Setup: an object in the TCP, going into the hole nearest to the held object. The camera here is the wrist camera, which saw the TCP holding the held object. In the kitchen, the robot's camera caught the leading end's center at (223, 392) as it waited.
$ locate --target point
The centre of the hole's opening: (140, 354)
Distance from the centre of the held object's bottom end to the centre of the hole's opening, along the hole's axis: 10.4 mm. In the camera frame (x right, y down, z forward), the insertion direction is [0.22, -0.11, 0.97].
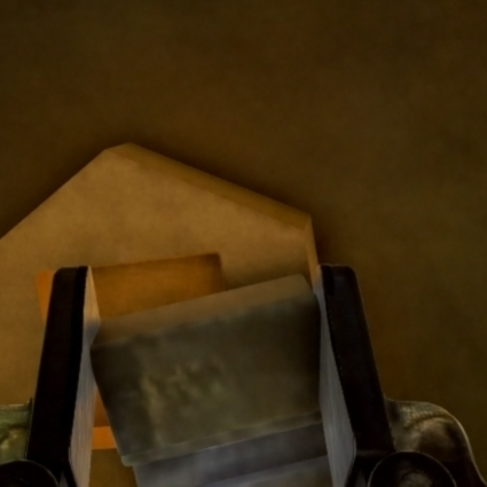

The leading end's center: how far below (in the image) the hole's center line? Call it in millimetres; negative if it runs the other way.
2.5
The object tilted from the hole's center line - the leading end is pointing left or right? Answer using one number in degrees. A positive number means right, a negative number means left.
-13
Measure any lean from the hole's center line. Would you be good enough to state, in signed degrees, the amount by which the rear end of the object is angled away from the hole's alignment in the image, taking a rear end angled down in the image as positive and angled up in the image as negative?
-2°
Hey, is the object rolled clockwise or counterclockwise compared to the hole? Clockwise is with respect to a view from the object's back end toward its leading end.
counterclockwise
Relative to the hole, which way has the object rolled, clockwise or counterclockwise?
counterclockwise
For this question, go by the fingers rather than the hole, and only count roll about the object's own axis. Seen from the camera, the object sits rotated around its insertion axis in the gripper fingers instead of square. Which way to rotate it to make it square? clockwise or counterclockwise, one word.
clockwise
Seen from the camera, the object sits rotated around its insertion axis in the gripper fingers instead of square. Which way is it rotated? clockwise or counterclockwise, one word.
counterclockwise
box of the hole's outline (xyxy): [34, 250, 250, 450]
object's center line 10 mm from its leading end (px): (225, 412)
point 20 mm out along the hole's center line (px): (110, 391)
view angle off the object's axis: 22°
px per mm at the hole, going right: 4.2
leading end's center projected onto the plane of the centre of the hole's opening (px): (232, 373)
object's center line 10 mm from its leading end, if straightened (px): (214, 414)
